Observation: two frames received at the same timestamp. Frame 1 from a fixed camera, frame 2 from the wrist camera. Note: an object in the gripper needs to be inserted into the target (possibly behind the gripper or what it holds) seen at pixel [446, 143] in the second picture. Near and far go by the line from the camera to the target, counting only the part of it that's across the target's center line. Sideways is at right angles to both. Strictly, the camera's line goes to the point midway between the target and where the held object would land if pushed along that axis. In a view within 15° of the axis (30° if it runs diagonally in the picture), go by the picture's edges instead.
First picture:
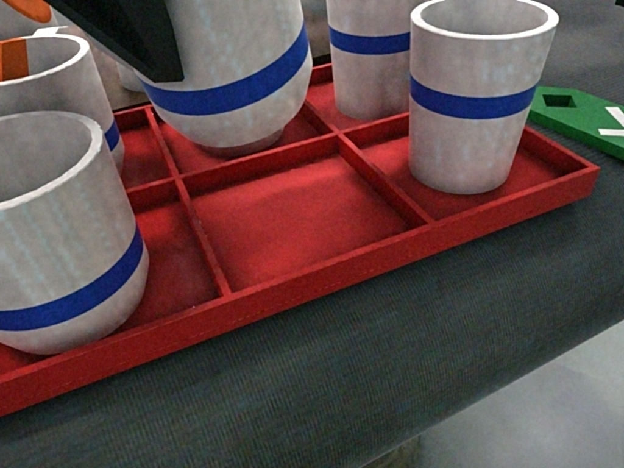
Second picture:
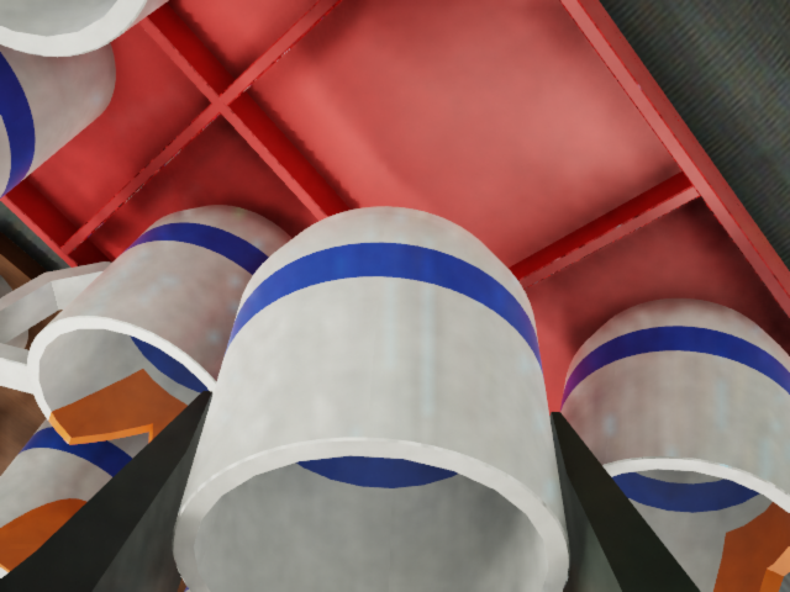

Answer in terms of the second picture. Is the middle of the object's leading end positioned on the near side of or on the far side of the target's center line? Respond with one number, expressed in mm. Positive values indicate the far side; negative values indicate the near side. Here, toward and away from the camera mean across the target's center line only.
17
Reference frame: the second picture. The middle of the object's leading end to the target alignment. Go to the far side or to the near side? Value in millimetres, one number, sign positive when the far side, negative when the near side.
-17
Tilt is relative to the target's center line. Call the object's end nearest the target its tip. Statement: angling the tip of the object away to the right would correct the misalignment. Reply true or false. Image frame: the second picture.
true
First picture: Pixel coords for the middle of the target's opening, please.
(294, 198)
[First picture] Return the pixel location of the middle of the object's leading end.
(240, 100)
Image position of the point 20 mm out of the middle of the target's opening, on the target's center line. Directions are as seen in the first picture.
(290, 155)
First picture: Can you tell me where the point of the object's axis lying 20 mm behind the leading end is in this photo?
(222, 50)
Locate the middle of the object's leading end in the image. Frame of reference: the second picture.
(388, 308)
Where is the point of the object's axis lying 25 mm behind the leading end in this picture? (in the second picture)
(381, 400)
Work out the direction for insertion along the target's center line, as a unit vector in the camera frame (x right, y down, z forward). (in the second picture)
[0.28, -0.56, 0.78]
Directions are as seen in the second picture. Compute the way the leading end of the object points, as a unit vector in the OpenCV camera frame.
[0.04, -0.63, 0.78]
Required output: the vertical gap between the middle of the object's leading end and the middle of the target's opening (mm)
39
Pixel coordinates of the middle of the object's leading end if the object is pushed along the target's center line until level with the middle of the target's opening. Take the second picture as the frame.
(435, 212)
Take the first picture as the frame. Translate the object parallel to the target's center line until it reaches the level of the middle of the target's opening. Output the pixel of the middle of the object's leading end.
(254, 190)
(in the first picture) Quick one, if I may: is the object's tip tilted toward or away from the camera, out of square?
Away
